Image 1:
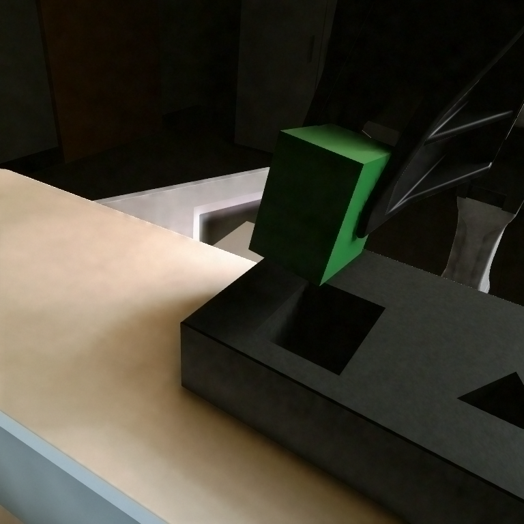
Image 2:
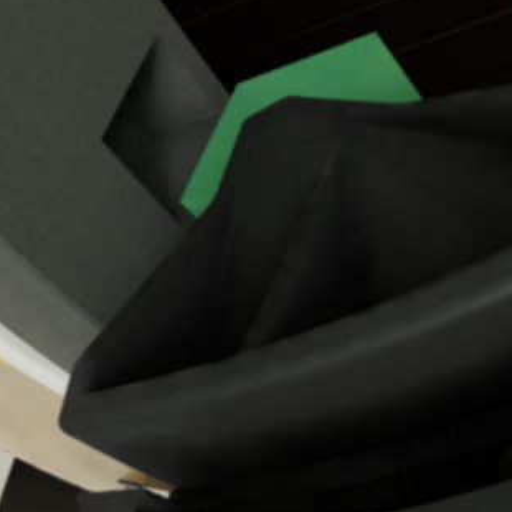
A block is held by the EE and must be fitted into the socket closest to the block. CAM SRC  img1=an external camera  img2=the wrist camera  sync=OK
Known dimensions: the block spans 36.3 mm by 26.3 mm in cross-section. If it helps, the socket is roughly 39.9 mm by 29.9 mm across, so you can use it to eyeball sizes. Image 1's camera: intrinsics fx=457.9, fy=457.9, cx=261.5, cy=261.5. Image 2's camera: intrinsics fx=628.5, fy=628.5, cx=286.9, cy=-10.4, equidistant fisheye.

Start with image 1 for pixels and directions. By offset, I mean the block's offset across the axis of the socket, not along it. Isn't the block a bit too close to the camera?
No
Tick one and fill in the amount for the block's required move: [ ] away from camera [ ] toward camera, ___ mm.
Toward camera, 14 mm
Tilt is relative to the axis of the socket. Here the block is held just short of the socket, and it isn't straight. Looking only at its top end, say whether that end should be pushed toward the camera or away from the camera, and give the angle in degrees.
Toward the camera, 5°
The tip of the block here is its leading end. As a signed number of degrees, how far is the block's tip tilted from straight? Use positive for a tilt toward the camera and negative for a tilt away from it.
+5°
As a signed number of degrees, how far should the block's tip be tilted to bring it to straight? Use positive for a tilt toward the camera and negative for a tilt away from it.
-5°
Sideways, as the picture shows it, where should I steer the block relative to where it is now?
Further right
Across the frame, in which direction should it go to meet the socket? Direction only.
right
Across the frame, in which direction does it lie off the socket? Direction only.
left
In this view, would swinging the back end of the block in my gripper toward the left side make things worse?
No
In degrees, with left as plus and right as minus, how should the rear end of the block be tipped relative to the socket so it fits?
+8°
